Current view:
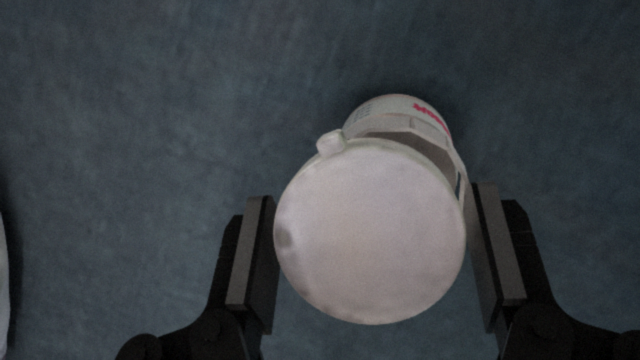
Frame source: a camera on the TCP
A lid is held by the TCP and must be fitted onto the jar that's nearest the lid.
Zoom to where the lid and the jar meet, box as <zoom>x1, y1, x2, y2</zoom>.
<zoom>220, 60, 520, 360</zoom>
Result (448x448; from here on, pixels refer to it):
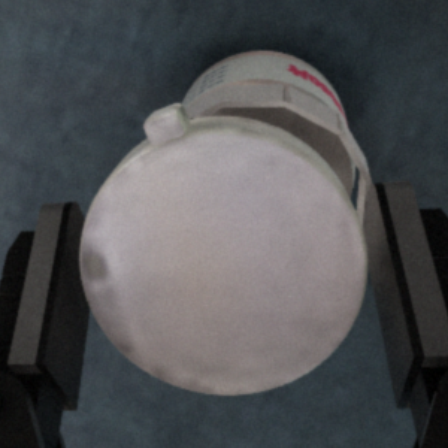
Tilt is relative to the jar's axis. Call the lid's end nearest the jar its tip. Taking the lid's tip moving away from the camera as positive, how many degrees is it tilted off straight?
11°
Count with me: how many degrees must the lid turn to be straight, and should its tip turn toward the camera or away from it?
11 degrees, toward the camera.
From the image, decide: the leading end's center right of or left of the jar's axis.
Left
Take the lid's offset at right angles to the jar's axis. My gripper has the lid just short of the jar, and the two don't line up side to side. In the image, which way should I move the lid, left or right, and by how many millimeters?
Right, 5.7 mm
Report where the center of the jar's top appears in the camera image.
(252, 206)
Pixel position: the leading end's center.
(221, 244)
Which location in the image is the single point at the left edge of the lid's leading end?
(94, 229)
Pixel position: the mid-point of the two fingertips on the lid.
(221, 224)
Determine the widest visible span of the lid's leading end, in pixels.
263
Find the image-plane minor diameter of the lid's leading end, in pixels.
243
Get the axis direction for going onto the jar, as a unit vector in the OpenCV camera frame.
[0.18, -0.45, 0.88]
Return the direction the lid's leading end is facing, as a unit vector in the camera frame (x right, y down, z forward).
[0.15, -0.27, 0.95]
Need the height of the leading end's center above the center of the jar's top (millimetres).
17.3
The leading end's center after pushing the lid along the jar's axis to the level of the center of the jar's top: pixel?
(227, 203)
